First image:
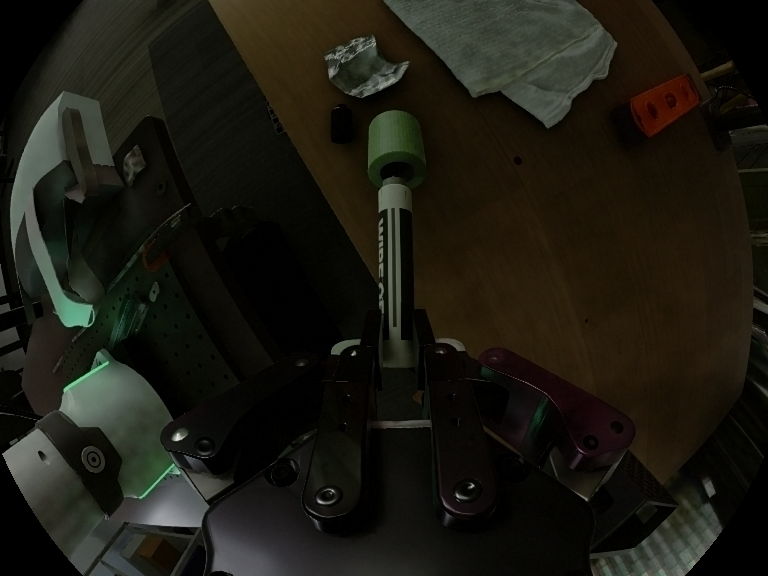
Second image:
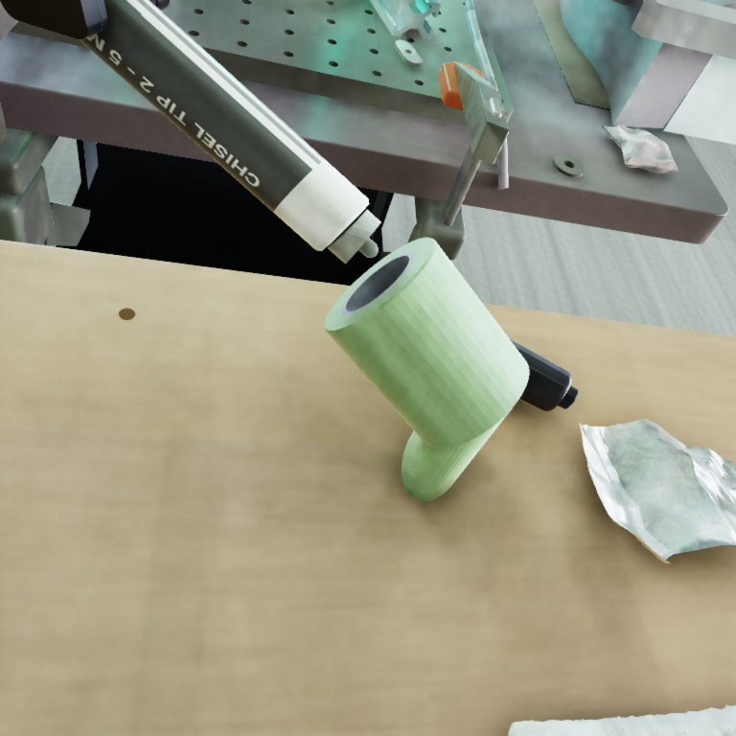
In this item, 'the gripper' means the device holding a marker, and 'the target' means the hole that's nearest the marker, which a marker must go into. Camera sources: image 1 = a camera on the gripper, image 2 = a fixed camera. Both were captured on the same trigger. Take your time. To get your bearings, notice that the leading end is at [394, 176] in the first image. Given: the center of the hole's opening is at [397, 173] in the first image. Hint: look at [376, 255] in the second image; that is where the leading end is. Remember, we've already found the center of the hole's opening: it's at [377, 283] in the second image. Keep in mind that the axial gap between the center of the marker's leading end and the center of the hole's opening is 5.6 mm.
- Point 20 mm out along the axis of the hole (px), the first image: [399, 199]
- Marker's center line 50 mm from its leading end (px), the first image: [396, 262]
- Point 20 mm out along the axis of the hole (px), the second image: [324, 218]
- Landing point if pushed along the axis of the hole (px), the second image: [390, 273]
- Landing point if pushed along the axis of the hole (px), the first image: [394, 169]
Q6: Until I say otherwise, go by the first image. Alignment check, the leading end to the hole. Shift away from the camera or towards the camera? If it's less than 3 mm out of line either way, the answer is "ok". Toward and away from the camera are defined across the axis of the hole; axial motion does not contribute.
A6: Away
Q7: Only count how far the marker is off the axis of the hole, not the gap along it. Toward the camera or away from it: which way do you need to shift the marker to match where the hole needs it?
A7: Away
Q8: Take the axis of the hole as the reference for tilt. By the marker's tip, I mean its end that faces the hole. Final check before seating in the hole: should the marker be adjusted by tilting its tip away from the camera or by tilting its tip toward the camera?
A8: It should be adjusted by tilting its tip 13° away from the camera.
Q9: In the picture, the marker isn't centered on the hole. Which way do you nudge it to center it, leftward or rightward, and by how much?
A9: Rightward, 1.8 mm
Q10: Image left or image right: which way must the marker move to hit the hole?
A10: Image right
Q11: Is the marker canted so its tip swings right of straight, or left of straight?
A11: Right
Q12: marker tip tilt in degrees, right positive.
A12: 2
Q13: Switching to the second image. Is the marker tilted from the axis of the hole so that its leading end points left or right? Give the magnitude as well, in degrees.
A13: Right, 9°
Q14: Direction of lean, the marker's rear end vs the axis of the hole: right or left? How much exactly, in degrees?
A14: Left, 9°
